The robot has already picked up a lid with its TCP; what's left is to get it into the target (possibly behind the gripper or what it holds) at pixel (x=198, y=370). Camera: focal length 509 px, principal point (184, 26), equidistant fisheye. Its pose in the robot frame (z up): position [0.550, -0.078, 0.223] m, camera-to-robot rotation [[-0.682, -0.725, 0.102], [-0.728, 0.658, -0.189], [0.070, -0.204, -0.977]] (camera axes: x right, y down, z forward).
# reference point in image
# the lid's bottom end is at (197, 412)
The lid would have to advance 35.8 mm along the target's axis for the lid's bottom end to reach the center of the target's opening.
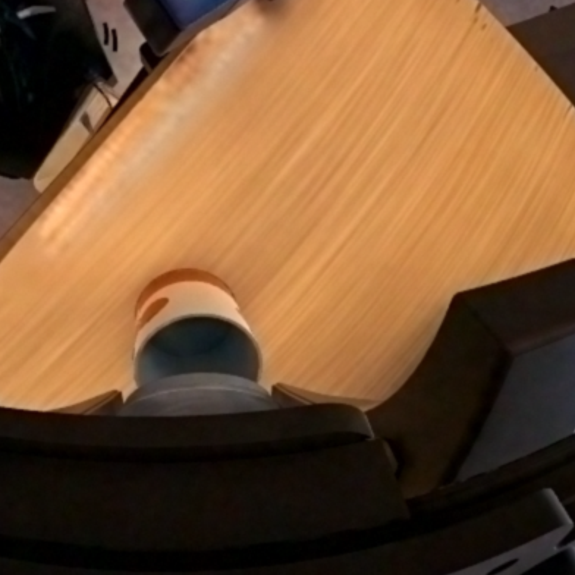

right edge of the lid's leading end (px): (272, 403)
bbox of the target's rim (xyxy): [137, 316, 258, 418]
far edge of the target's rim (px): (208, 417)
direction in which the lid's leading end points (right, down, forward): [-0.02, -0.26, 0.97]
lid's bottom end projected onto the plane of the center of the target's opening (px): (188, 360)

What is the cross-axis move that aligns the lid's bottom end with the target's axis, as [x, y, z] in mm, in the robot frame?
[-5.4, 0.1, 0.0]

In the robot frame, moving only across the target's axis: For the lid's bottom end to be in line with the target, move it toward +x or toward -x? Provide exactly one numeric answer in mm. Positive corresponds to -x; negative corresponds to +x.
5

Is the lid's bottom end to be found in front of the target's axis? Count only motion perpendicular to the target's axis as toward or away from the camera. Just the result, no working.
yes

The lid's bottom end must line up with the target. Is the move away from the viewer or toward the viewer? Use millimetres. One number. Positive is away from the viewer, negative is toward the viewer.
5

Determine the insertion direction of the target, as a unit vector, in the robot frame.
[0.00, 0.00, -1.00]

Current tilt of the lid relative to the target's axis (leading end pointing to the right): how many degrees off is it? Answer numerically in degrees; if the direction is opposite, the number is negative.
7

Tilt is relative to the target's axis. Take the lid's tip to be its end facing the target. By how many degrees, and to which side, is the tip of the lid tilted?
7° to the right

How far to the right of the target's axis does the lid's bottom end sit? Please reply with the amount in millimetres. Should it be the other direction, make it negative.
-3

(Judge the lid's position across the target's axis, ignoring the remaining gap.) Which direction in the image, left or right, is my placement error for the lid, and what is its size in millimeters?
Left, 3 mm

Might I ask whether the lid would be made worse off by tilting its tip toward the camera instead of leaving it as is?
Yes

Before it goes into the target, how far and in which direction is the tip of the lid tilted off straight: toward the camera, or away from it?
26° toward the camera
